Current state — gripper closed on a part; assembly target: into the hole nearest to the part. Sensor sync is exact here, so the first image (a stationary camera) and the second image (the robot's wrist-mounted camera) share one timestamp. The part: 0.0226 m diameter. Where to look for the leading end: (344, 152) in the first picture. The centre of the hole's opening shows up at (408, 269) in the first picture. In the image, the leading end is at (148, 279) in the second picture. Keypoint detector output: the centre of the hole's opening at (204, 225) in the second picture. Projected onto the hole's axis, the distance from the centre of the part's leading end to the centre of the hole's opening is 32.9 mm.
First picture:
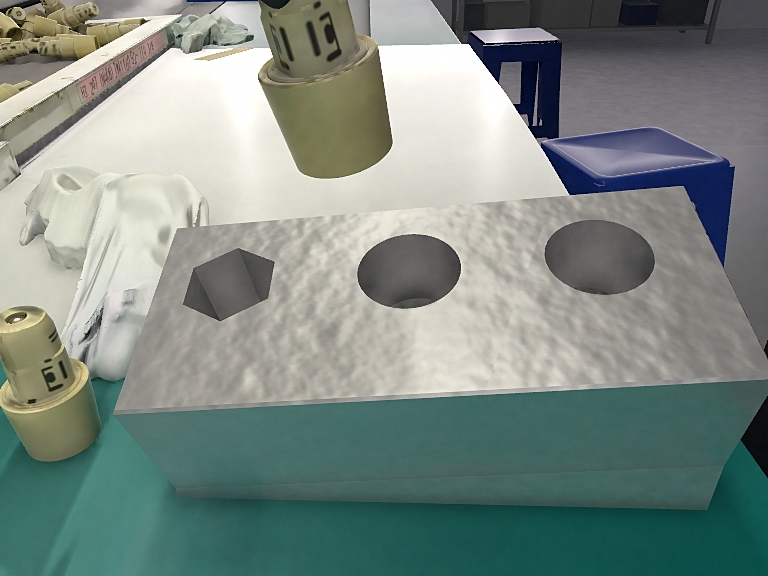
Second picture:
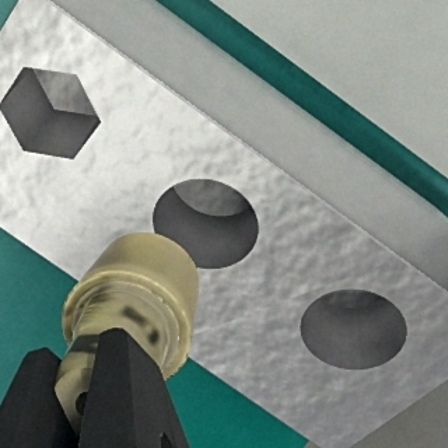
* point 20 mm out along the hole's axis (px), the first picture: (400, 204)
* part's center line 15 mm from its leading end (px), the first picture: (323, 82)
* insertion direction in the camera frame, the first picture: [0.12, 0.67, 0.74]
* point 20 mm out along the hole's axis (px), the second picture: (192, 275)
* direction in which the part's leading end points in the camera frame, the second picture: [0.24, -0.34, 0.91]
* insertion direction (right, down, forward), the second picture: [0.23, -0.48, 0.85]
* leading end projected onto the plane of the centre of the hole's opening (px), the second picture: (175, 194)
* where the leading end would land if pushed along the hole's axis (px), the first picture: (367, 265)

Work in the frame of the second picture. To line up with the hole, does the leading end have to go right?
yes

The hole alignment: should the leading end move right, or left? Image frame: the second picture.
right

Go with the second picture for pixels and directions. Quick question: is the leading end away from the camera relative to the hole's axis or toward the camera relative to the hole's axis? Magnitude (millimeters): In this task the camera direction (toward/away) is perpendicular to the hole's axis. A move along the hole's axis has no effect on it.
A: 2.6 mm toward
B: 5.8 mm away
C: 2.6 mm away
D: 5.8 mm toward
D

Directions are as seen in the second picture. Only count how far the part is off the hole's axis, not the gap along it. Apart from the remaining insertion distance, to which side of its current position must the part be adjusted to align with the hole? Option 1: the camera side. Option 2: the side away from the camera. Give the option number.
2

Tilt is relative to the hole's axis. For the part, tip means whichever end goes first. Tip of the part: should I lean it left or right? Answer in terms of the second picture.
Left.

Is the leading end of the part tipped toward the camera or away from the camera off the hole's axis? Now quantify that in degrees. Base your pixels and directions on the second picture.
8° away

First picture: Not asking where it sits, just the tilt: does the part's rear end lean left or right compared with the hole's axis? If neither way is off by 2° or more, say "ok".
left

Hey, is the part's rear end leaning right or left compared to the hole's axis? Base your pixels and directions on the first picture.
left
